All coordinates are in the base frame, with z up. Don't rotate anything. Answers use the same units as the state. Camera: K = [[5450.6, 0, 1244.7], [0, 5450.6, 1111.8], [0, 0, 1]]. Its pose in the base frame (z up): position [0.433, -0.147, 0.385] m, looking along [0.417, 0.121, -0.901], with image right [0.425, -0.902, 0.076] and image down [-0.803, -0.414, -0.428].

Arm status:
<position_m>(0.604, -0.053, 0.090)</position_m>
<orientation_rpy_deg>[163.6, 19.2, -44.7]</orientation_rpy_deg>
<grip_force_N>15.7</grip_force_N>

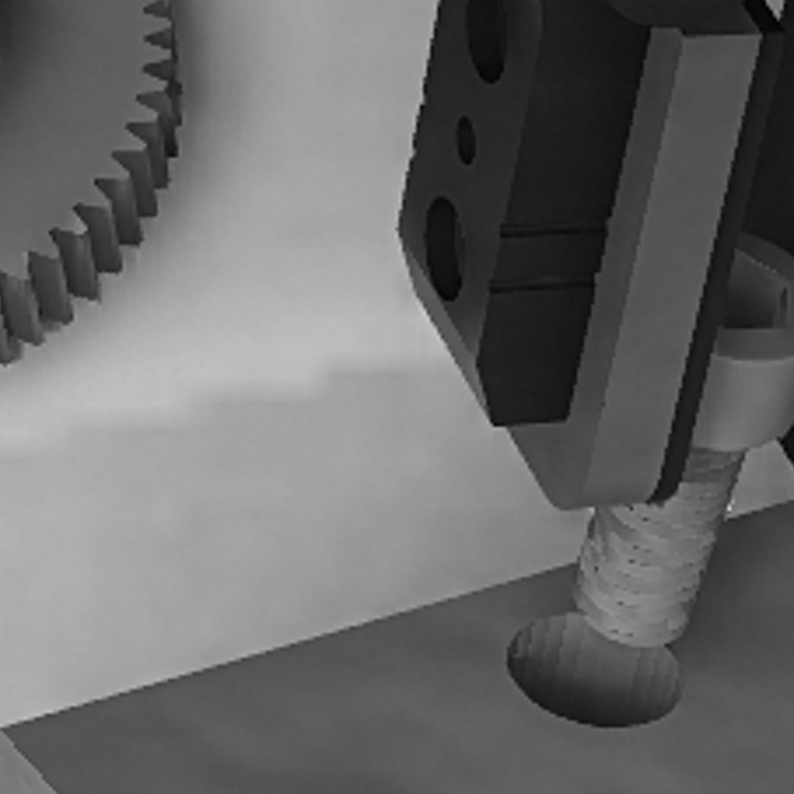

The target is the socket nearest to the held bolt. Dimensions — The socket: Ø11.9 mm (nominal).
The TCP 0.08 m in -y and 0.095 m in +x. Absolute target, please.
(0.699, -0.133, 0.090)
